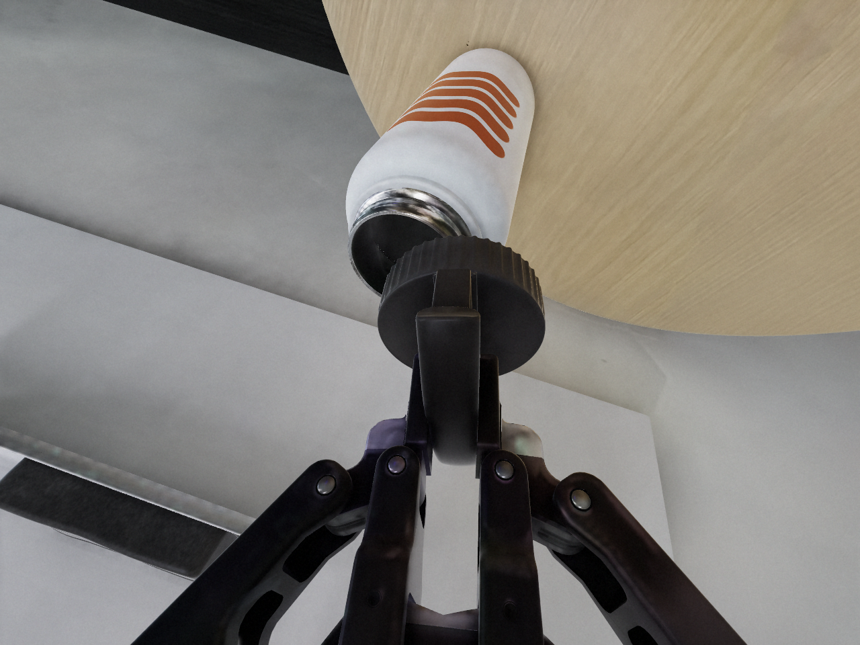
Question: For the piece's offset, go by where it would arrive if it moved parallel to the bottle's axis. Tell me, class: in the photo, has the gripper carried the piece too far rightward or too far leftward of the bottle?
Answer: It has carried it too far rightward.
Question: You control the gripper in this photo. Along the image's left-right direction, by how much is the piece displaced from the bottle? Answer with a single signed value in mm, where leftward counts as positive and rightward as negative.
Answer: -30.6 mm
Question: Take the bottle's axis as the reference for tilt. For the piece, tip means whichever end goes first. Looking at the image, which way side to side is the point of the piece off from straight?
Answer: Left
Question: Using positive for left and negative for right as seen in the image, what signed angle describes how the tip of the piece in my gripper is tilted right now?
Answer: 9°
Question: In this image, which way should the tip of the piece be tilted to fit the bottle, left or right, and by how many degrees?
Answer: Right, 9 degrees
